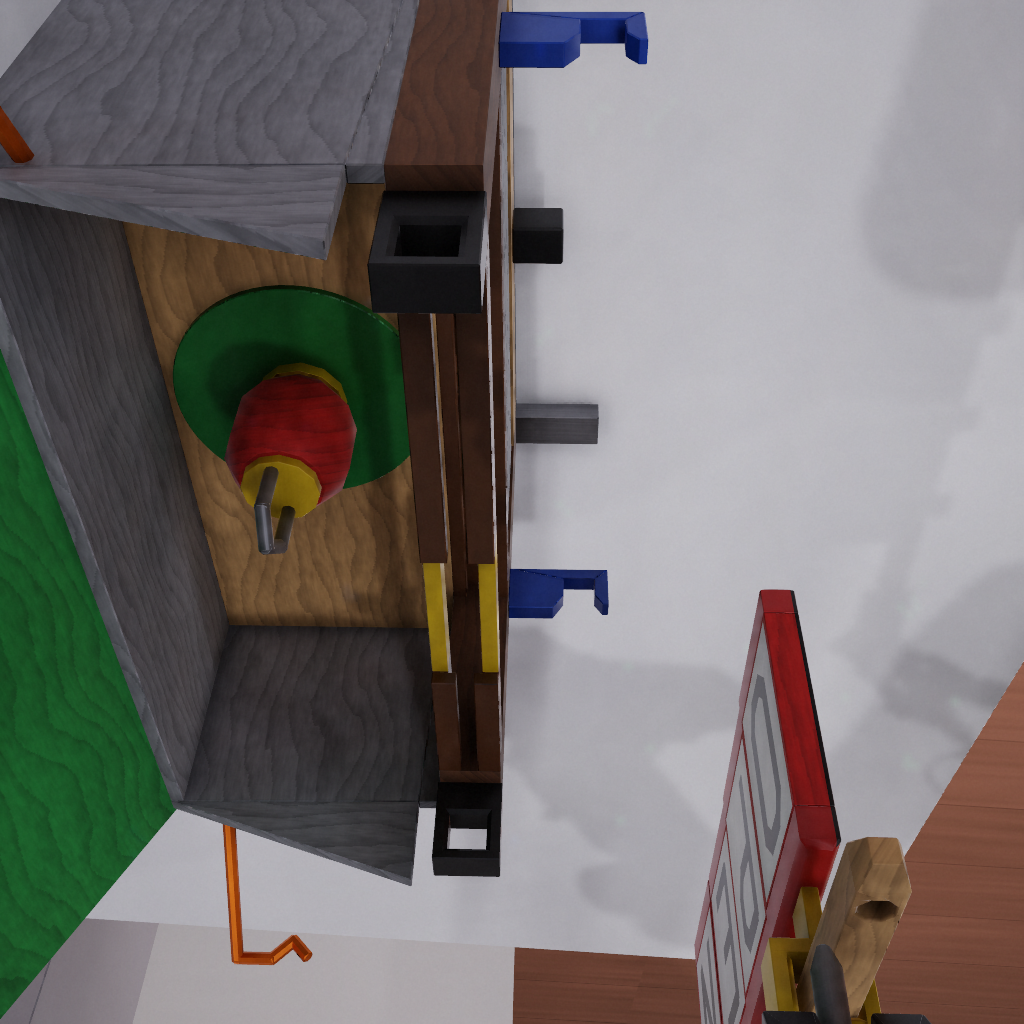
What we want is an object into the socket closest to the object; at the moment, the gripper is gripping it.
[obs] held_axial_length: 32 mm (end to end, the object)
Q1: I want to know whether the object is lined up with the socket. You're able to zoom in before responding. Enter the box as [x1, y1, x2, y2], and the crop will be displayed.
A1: [720, 774, 970, 1024]
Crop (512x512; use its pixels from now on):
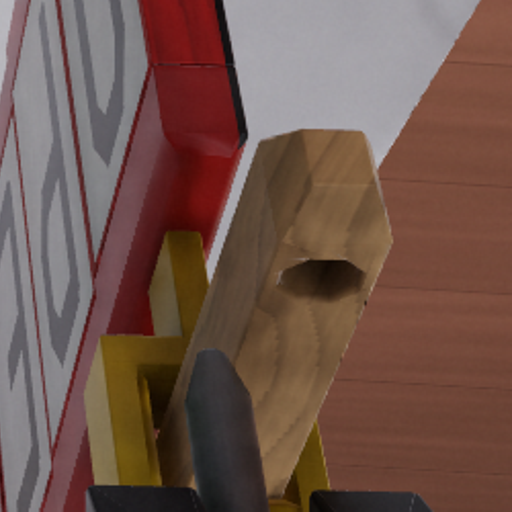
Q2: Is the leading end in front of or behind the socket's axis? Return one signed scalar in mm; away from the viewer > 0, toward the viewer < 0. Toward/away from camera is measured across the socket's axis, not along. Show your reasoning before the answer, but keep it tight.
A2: Leading end at (210, 351), socket at (320, 280)
Gap along the axis ≈ 1.6 mm
Pushed straight in, it lands at (206, 332)
Its miss has a component of 40.6 px away from the viewer
Scale that way ≈ 5.89 px/mm
Offset = 40.6 / 5.89 = 6.9 mm
Final answer: 6.9
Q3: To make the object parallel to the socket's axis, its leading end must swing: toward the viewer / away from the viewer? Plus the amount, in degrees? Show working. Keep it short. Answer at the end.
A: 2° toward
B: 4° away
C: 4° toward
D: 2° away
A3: If it were straight, the object would be seen about 64° from end-on
It's seen about 68° from end-on
Its back end leans 68 - 64 = 4° away from the viewer, so its leading end points toward the viewer
Final answer: B
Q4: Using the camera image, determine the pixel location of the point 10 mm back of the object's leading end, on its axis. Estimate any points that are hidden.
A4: (229, 476)
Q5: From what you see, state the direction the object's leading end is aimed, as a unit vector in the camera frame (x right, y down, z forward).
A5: [0.02, -0.74, 0.67]
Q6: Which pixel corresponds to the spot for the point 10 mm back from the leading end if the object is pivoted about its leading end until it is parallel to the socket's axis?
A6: (230, 472)
